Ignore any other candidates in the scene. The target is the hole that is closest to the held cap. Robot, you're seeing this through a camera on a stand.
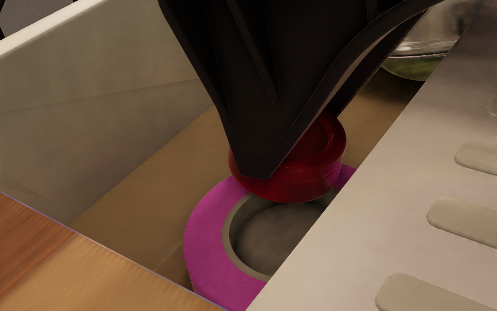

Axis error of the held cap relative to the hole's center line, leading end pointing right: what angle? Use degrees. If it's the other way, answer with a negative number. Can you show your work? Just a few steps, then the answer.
Leading end at (283, 162)
10 mm back along its center line: (286, 143)
If it were straight, that would be at (281, 142)
The difference has a component of 5.6 px right
At about 2.6 px/mm, that's 5.6 / 2.6 = 2.2 mm
Its back end leans asin(2.2 / 10) = 13° that way, so its leading end points left
=> -13
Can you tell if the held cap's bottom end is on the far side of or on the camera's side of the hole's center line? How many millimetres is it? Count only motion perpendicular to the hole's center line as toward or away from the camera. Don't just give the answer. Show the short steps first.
Leading end at (283, 162), hole at (292, 226)
Gap along the axis ≈ 5.4 mm
Pushed straight in, it lands at (284, 172)
Its miss has a component of 54.8 px away from the camera
Scale that way ≈ 1.79 px/mm
Offset = 54.8 / 1.79 = 30.6 mm
=> far side, 30.6 mm
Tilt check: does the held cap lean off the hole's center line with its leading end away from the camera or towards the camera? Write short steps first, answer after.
Leading end at (283, 162)
10 mm back along its center line: (286, 143)
If it were straight, that would be at (281, 142)
The difference has a component of 1.2 px towards the camera
At about 1.56 px/mm, that's 1.2 / 1.56 = 0.8 mm
Its back end leans asin(0.8 / 10) = 5° that way, so its leading end points away from the camera
=> away
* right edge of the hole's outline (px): (357, 220)
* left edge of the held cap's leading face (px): (227, 159)
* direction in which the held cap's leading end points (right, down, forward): [-0.09, 0.73, 0.67]
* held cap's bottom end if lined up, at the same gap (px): (291, 216)
